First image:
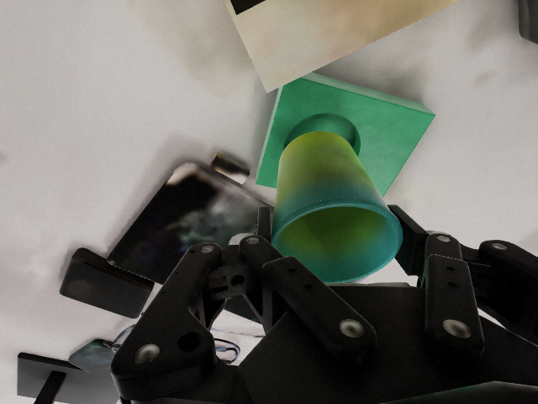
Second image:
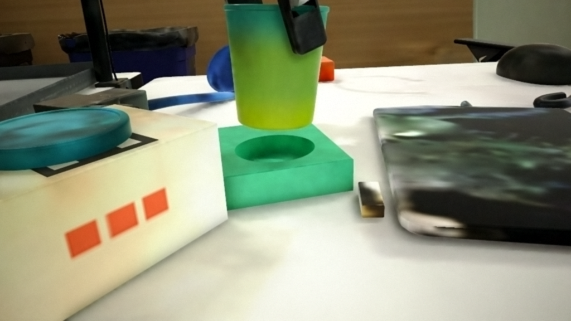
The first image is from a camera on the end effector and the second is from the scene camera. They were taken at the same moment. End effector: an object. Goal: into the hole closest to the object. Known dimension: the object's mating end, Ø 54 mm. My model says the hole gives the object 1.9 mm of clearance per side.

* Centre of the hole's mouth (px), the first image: (321, 150)
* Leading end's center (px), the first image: (316, 162)
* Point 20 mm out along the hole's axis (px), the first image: (325, 164)
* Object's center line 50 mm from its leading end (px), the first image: (326, 214)
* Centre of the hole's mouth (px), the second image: (274, 147)
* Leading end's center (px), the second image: (275, 122)
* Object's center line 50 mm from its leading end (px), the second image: (276, 46)
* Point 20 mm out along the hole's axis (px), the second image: (273, 120)
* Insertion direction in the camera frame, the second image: [0.05, 0.93, 0.36]
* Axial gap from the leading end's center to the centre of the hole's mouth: 20.9 mm
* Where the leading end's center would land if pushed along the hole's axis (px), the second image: (277, 150)
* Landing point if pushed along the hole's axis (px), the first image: (312, 148)

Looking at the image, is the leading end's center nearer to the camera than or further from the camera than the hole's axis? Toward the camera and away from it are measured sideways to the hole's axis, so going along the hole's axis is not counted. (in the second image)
Nearer

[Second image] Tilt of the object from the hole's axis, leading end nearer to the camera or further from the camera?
Nearer

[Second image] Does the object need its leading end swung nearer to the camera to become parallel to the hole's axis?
No

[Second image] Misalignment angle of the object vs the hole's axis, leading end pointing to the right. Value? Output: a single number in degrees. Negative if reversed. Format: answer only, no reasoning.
-4

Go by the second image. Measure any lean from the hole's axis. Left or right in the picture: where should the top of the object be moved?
Left

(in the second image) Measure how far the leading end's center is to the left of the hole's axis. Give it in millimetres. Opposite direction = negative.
-1.6

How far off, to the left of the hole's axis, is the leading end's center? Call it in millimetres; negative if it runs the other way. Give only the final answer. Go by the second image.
-1.6
